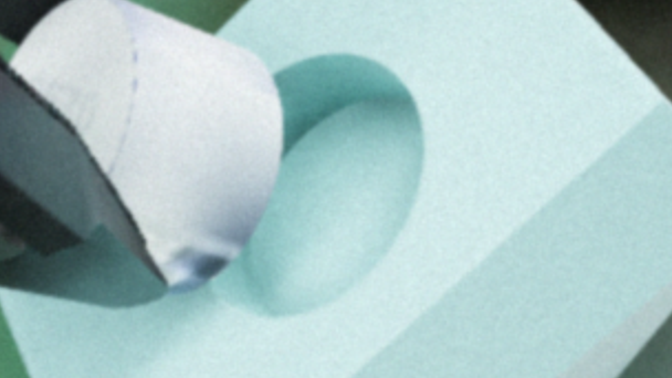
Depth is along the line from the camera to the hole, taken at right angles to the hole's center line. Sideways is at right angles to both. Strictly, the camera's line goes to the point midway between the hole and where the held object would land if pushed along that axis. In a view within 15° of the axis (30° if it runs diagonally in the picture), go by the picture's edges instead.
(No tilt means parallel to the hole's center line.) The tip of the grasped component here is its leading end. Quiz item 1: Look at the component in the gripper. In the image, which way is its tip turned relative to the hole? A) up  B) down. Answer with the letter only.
A
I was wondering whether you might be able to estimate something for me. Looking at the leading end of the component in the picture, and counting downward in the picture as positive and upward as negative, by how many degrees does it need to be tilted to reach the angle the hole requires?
+9.2°
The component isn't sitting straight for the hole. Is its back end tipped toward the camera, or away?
Away
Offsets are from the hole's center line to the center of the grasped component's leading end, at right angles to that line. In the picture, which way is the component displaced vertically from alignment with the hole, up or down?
Down
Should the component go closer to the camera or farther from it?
Closer
